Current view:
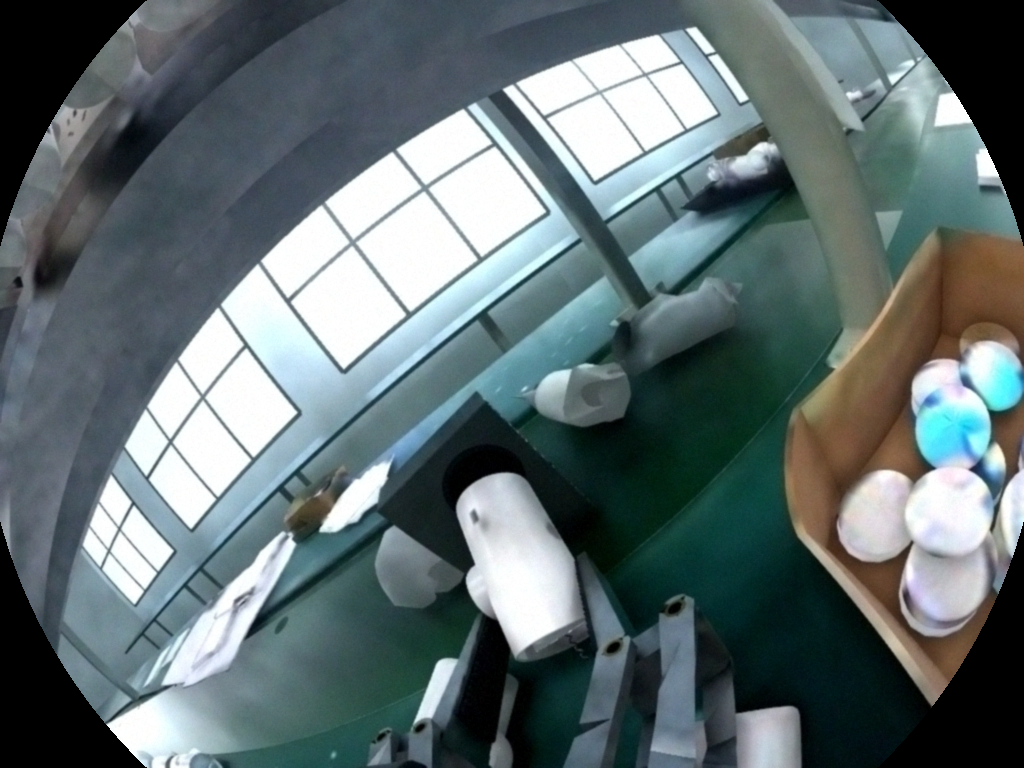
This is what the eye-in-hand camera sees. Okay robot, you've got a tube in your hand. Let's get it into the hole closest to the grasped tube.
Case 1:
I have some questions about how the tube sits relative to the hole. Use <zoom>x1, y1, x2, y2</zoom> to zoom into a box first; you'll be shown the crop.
<zoom>350, 320, 740, 710</zoom>
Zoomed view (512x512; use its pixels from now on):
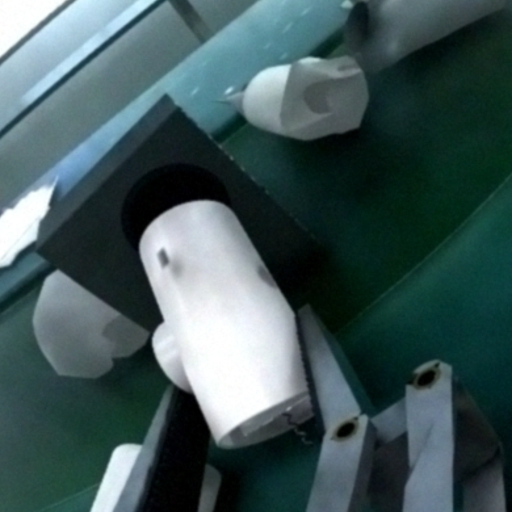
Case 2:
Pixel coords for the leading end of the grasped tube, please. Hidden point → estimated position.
(187,234)
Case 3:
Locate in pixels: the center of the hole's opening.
(177,215)
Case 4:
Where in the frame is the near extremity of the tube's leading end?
(174,204)
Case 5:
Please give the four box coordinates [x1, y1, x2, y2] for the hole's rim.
[129, 171, 223, 257]
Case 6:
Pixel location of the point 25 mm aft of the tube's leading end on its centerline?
(207,277)
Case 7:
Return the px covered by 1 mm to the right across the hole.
2.1
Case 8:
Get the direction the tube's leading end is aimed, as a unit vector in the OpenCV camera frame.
[-0.37, -0.50, 0.79]
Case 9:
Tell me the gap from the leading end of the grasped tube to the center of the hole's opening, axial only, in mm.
18.6
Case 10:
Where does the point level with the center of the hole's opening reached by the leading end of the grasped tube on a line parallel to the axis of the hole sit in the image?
(179,216)
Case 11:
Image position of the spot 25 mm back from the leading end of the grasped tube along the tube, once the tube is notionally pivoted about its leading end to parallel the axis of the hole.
(200,262)
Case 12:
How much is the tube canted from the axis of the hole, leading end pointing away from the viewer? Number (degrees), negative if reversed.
-22
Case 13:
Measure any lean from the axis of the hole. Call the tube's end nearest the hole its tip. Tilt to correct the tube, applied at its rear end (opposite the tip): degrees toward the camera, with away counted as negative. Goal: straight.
22°
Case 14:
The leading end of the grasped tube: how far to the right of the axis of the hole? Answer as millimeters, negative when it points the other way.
0.7
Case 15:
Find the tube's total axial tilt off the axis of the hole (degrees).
22
